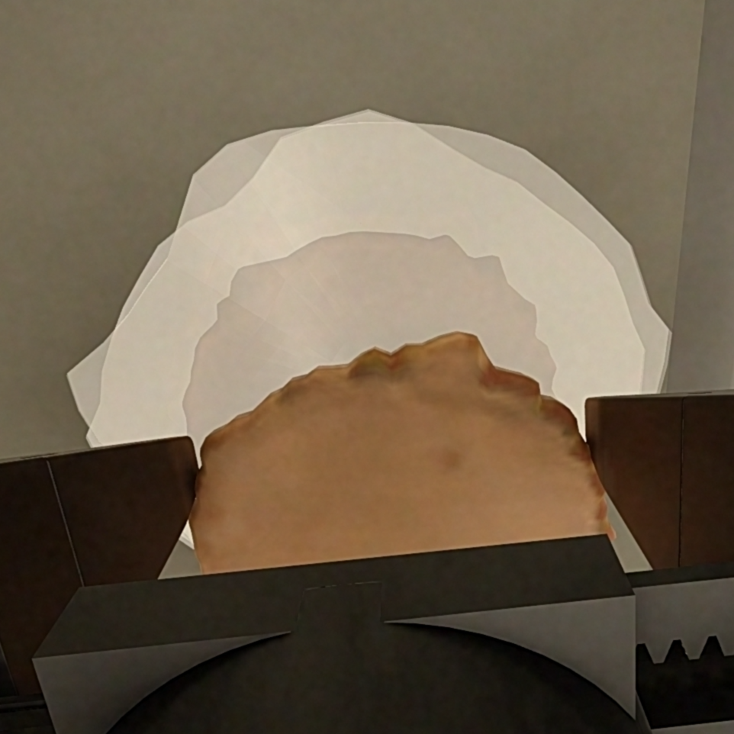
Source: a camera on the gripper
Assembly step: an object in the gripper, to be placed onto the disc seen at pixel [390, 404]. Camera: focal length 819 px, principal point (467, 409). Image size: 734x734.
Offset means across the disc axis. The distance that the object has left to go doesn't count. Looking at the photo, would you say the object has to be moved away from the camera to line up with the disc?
No
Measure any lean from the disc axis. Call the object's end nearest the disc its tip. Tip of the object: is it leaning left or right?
Right.
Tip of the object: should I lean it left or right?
Left.
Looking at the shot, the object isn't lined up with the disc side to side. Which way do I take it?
Right
